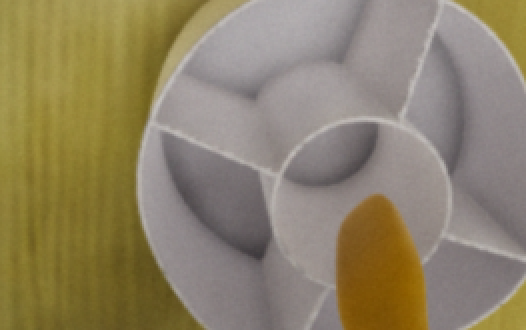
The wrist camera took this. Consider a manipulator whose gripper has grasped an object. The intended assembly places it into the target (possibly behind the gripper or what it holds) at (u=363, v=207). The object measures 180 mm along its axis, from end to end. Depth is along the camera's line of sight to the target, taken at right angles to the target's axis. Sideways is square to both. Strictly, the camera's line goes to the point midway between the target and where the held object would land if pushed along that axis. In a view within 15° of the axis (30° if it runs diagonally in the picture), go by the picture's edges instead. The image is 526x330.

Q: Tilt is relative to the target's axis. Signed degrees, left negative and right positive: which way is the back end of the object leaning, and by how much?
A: -7°
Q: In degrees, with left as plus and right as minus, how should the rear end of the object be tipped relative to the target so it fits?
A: -7°
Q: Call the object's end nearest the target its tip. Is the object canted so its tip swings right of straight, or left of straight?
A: Right
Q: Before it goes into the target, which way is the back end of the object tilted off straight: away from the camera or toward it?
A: The back end is tilted 3° away from the camera.
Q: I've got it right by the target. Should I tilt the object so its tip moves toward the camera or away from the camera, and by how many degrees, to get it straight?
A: Tip away from the camera, 3°
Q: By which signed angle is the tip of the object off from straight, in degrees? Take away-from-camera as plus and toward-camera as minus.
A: -3°
